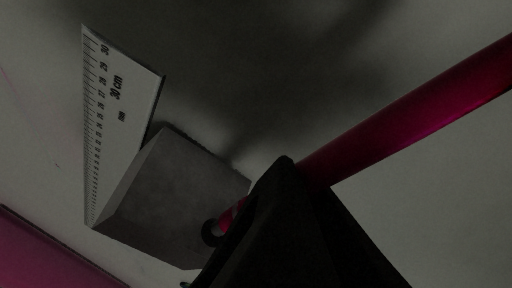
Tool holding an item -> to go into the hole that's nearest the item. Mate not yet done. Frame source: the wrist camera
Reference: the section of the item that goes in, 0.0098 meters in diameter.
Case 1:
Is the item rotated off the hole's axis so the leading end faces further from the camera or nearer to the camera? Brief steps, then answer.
If it were straight, the item would be seen about 30° from end-on
It's seen about 23° from end-on
Its rear end leans 30 - 23 = 7° nearer to the camera, so its leading end points further from the camera
Final answer: Further
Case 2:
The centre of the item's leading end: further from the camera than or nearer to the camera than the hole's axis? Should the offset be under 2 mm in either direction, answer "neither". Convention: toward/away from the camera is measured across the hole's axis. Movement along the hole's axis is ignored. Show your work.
Leading end at (217, 228), hole at (213, 232)
Gap along the axis ≈ 2.2 mm
Pushed straight in, it lands at (215, 229)
Its miss has a component of 1.8 px further from the camera
Scale that way ≈ 1.95 px/mm
Offset = 1.8 / 1.95 = 0.9 mm
Final answer: neither
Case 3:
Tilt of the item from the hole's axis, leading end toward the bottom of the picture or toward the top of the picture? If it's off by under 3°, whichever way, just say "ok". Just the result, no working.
Down
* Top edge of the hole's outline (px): (210, 218)
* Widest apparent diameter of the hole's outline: 29 px
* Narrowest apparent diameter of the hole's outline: 25 px
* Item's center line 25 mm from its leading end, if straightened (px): (249, 220)
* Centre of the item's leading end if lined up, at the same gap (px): (216, 231)
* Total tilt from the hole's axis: 10°
